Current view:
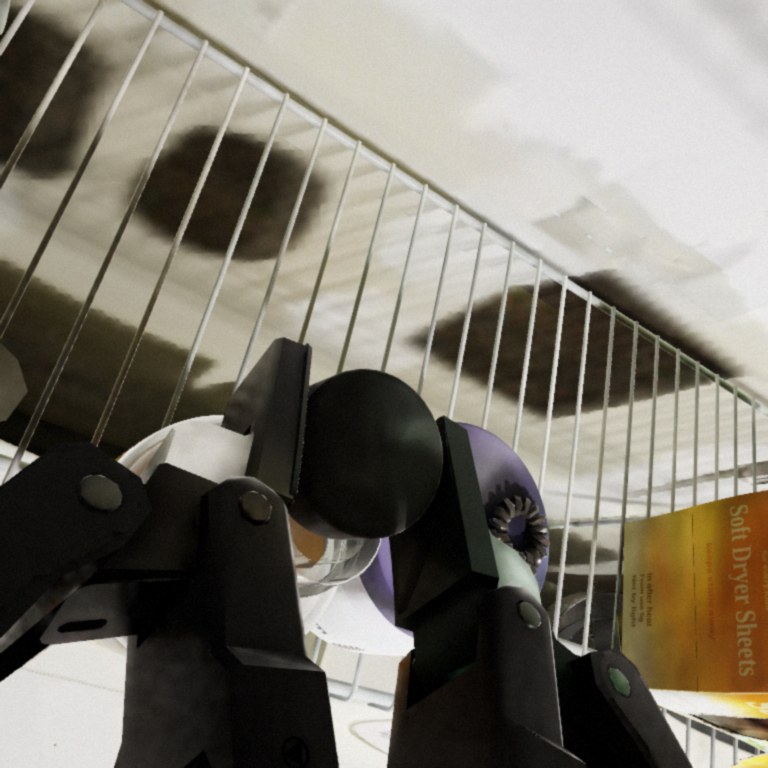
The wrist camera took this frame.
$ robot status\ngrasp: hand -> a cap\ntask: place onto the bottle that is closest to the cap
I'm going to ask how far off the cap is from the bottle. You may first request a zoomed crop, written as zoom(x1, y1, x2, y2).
zoom(150, 250, 530, 630)
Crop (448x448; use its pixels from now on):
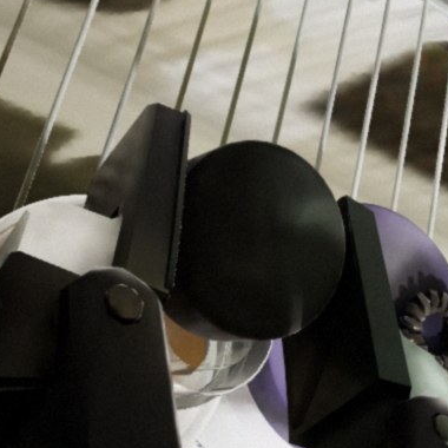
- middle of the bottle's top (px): (216, 320)
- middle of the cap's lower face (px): (227, 245)
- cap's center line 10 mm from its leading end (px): (257, 239)
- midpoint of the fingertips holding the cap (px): (236, 191)
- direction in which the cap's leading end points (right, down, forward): [-0.50, 0.19, 0.85]
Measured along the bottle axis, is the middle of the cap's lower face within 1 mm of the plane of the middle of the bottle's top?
no
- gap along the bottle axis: 10 mm
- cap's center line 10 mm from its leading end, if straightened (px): (260, 235)
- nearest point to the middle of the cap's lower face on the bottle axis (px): (246, 316)
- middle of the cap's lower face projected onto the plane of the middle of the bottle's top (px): (198, 253)
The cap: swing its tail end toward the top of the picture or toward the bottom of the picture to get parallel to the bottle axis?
up
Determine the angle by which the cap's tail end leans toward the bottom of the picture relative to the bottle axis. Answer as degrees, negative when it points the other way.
2
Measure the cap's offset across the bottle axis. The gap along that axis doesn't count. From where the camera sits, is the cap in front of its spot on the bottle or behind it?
in front
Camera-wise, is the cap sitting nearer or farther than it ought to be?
nearer
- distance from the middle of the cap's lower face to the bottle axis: 12 mm
